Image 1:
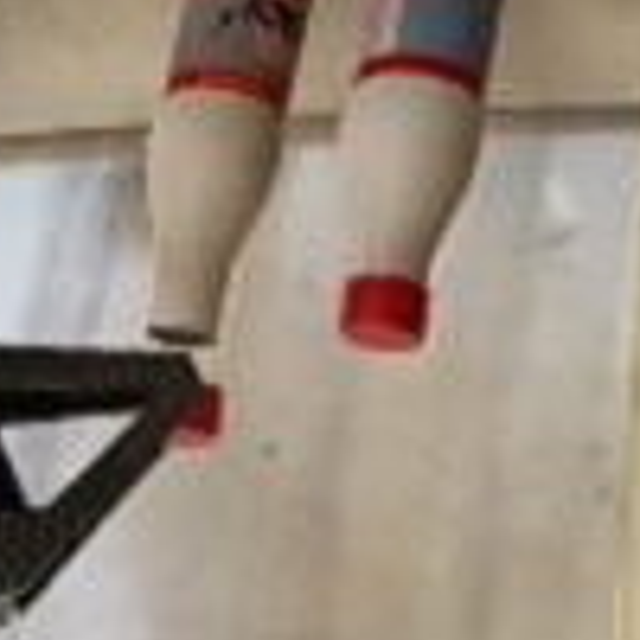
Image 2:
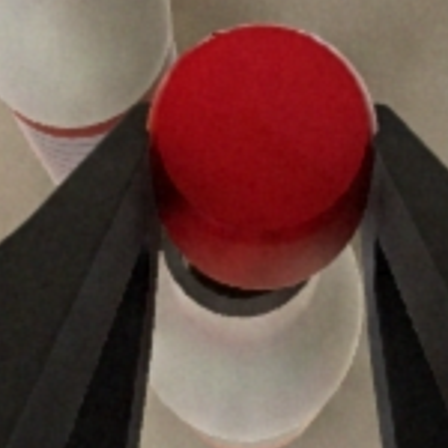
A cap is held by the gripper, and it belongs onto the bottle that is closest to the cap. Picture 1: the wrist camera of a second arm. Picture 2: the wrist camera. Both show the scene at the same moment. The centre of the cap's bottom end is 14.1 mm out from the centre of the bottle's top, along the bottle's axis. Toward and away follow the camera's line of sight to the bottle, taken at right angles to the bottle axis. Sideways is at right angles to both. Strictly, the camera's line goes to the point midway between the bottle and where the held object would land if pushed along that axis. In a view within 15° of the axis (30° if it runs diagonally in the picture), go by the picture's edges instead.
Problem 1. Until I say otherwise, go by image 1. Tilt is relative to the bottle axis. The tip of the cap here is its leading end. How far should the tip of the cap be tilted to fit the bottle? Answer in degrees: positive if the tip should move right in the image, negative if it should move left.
+6.1°

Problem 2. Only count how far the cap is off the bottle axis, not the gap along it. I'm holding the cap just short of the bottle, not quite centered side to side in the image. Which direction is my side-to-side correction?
Leftward.

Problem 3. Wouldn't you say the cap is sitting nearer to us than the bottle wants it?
No

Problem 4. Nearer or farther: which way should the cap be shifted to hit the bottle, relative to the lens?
Nearer
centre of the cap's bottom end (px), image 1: (181, 389)
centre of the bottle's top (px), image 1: (181, 337)
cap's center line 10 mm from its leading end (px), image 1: (179, 424)
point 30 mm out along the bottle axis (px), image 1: (165, 441)
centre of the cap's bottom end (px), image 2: (261, 172)
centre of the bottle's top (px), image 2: (242, 223)
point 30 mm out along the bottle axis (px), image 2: (239, 153)
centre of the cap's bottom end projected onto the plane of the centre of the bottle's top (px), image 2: (260, 202)
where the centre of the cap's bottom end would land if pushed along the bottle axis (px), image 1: (188, 341)

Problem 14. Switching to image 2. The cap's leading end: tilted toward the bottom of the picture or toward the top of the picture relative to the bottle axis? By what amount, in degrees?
6.1 deg down
